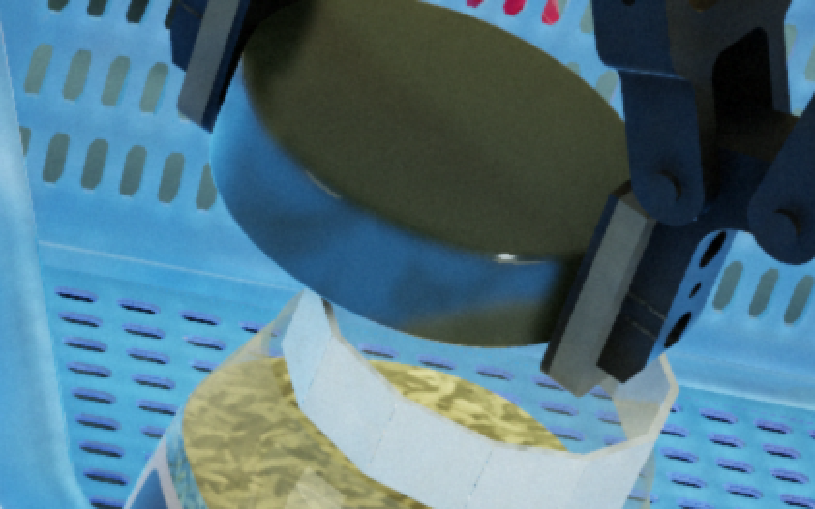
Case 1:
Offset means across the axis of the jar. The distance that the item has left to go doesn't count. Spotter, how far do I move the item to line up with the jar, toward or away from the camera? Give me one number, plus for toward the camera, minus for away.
+13 mm
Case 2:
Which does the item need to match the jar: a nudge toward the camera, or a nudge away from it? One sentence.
It needs a nudge toward the camera.
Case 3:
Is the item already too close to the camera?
No
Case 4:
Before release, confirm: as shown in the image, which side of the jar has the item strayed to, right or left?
Left
